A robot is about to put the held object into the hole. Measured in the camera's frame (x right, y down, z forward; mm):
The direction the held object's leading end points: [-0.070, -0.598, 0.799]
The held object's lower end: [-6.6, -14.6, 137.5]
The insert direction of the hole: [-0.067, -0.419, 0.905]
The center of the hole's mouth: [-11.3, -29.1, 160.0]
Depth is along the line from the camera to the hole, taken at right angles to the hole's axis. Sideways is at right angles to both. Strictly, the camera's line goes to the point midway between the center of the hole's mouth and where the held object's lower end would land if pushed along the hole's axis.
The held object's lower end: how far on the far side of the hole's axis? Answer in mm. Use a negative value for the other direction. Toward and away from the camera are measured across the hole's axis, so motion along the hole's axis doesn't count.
3.8

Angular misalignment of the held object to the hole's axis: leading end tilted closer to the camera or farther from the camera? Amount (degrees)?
Closer, 12°

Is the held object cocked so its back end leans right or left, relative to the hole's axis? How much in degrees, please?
0°

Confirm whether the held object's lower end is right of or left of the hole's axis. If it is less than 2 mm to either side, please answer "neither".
Right
